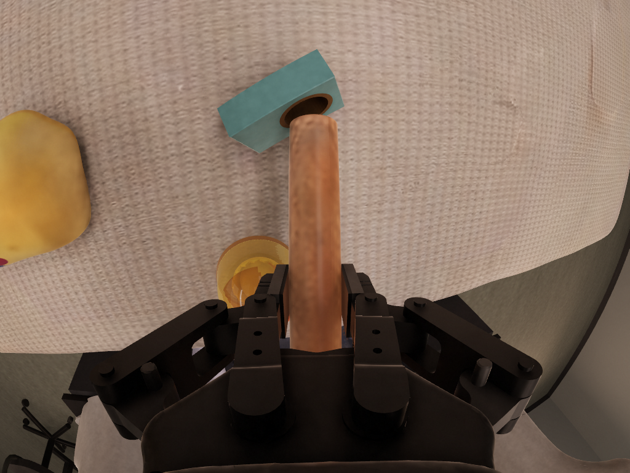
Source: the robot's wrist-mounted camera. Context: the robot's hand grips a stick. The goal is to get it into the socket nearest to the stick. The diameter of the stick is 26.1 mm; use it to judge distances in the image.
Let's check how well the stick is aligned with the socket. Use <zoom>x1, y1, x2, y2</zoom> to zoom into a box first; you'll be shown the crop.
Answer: <zoom>220, 40, 460, 280</zoom>
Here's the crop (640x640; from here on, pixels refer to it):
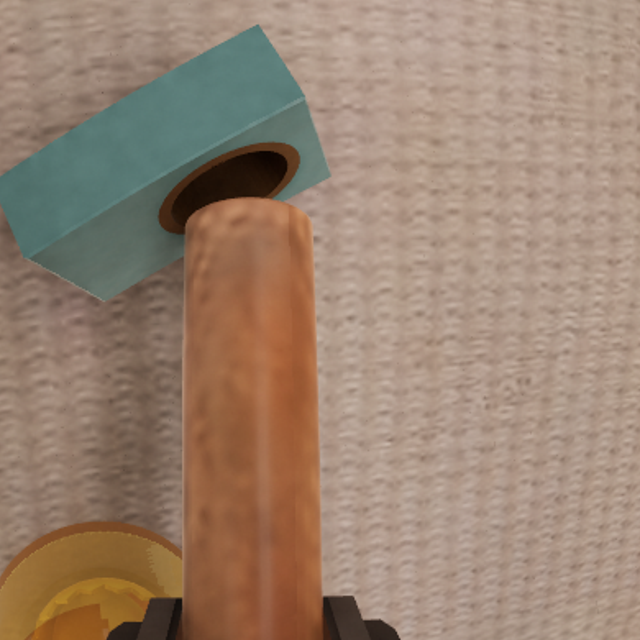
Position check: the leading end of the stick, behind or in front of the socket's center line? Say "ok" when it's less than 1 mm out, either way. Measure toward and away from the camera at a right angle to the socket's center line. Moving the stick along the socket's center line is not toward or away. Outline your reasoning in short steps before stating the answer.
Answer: Leading end at [248, 225], socket at [230, 190]
Gap along the axis ≈ 9.1 mm
Pushed straight in, it lands at [229, 191]
Its miss has a component of 0.8 px away from the viewer
Scale that way ≈ 2.0 px/mm
Offset = 0.8 / 2.0 = 0.4 mm
Final answer: ok
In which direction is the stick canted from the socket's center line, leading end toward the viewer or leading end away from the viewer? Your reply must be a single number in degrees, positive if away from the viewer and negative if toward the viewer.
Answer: 7
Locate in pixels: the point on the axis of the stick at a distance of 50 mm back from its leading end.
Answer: [251, 464]
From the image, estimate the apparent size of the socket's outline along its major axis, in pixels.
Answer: 128 px
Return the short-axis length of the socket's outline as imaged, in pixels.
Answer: 54 px
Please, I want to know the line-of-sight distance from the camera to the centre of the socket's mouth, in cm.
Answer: 17.1 cm
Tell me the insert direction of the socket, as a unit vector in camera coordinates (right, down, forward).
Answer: [-0.43, -0.90, 0.06]
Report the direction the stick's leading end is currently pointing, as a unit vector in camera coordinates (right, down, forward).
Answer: [-0.01, -1.00, 0.09]
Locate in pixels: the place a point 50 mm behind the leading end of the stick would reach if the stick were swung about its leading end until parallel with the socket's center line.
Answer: [360, 440]
